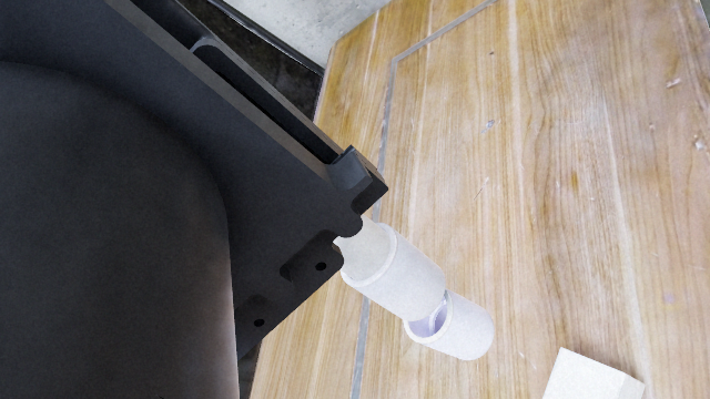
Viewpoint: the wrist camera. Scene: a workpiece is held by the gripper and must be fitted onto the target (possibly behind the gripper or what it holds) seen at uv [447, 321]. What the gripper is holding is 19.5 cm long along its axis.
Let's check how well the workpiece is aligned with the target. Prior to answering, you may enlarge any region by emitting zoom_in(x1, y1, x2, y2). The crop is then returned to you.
zoom_in(310, 159, 550, 399)
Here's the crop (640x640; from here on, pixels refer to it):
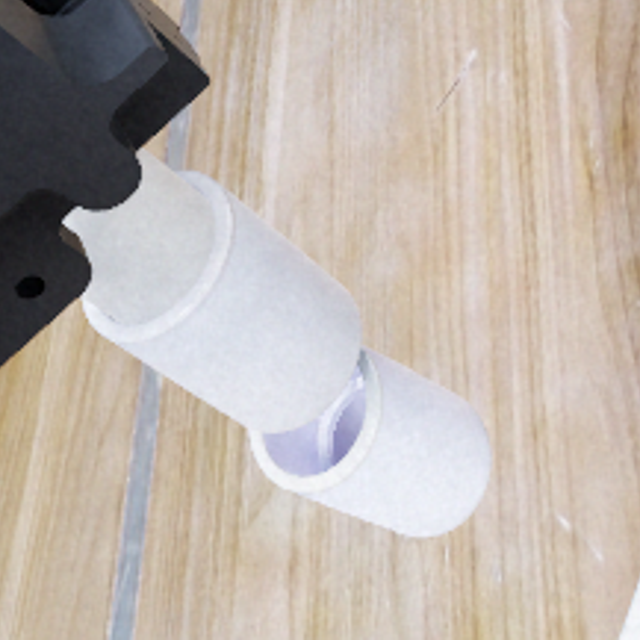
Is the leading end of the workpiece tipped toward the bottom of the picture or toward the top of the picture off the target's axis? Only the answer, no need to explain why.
Down
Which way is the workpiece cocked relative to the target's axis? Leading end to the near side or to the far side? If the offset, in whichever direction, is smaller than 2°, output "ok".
ok
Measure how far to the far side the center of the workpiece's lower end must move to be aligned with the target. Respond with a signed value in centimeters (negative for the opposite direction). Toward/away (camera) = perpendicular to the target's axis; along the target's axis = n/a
0.44
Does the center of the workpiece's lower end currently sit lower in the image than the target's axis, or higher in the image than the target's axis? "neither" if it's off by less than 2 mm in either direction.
Higher
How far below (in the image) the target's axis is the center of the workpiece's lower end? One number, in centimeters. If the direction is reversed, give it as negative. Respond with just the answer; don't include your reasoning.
-0.86
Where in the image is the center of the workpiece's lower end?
x=289, y=351
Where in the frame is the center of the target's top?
x=367, y=435
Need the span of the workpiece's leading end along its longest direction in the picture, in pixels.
171 px
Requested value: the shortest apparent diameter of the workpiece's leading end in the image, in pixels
130 px
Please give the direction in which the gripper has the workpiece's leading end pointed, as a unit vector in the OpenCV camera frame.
[0.64, 0.52, 0.57]
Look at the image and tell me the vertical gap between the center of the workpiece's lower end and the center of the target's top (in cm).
3.78 cm
